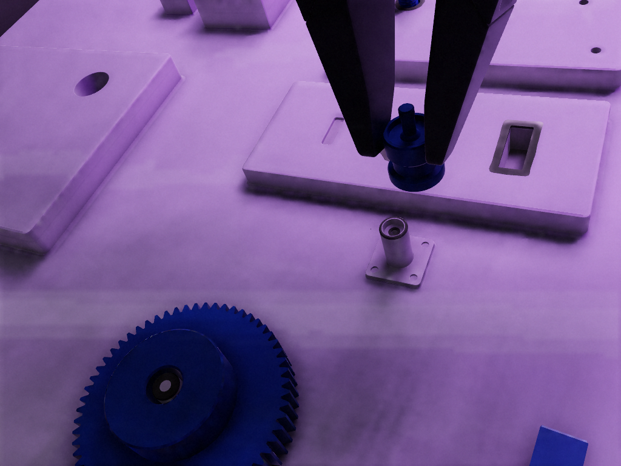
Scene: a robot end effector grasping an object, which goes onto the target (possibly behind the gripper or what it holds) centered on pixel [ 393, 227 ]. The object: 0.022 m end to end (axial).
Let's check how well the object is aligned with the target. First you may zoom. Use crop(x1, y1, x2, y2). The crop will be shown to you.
crop(350, 80, 560, 290)
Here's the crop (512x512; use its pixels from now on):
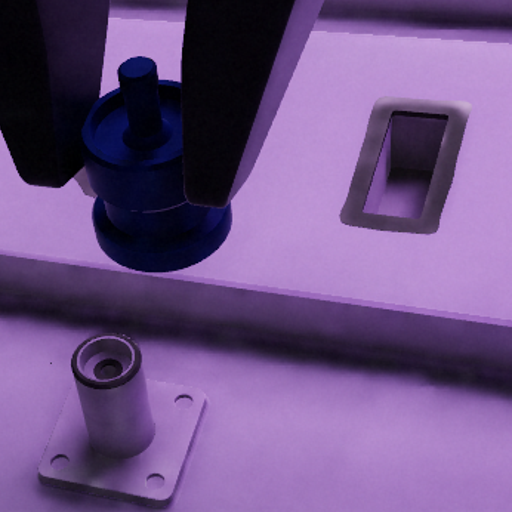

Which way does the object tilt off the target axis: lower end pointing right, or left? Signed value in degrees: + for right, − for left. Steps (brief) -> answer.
Lower end at (163, 226)
20 mm back along its center line: (138, 83)
If it were straight, that would be at (141, 85)
The difference has a component of 2.8 px left
At about 10.47 px/mm, that's 2.8 / 10.47 = 0.3 mm
Its rear end leans asin(0.3 / 20) = 1° that way, so its lower end points right
Answer: +1

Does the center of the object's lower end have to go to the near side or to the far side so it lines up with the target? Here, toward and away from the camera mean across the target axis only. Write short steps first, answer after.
Lower end at (163, 226), target at (105, 358)
Gap along the axis ≈ 19.3 mm
Pushed straight on, it lands at (181, 339)
Its miss has a component of 5.2 px to the far side
Scale that way ≈ 6.55 px/mm
Offset = 5.2 / 6.55 = 0.8 mm
Answer: near side

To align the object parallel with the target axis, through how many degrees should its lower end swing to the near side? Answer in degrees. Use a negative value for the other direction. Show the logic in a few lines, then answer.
If it were straight, the object would be seen about 44° from end-on
It's seen about 45° from end-on
Its rear end leans 45 - 44 = 1° to the far side, so its lower end points to the near side
Answer: -1

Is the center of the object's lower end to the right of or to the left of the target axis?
right

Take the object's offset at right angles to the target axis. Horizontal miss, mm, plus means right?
9.1 mm
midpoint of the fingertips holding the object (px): (147, 181)
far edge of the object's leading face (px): (153, 180)
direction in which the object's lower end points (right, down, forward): [0.25, 0.62, 0.74]
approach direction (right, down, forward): [0.24, 0.61, 0.75]
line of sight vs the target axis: 39°
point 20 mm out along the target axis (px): (80, 243)
